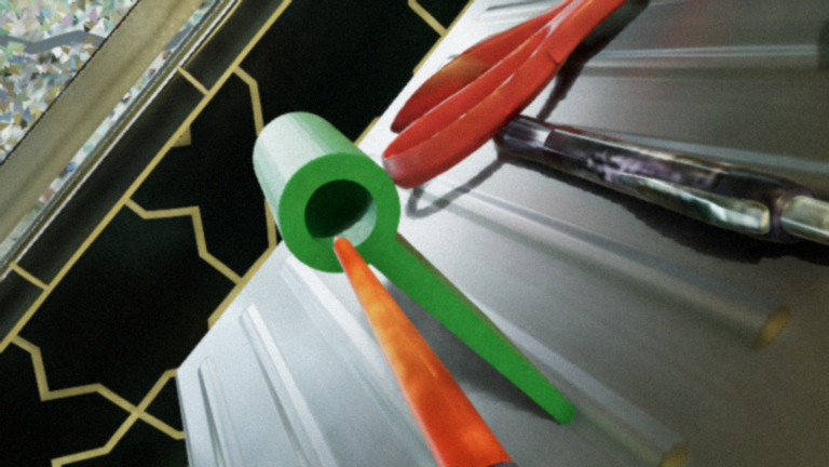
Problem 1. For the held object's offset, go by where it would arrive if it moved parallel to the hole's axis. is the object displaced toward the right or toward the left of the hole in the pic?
toward the left

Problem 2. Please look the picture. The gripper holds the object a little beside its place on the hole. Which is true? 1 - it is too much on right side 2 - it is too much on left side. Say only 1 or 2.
2

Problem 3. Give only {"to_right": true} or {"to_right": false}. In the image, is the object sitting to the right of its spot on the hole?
{"to_right": false}

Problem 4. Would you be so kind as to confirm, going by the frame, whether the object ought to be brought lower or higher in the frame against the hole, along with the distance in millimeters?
Higher, 2.8 mm

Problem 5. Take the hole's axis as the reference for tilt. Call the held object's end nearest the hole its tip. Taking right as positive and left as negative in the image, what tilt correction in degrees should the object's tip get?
11°

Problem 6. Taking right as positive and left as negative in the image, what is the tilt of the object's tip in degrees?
-11°

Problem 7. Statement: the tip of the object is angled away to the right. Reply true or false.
false

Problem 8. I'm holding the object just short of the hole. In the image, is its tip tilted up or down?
Up

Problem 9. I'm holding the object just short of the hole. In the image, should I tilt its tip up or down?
Down

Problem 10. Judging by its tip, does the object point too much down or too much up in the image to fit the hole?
up
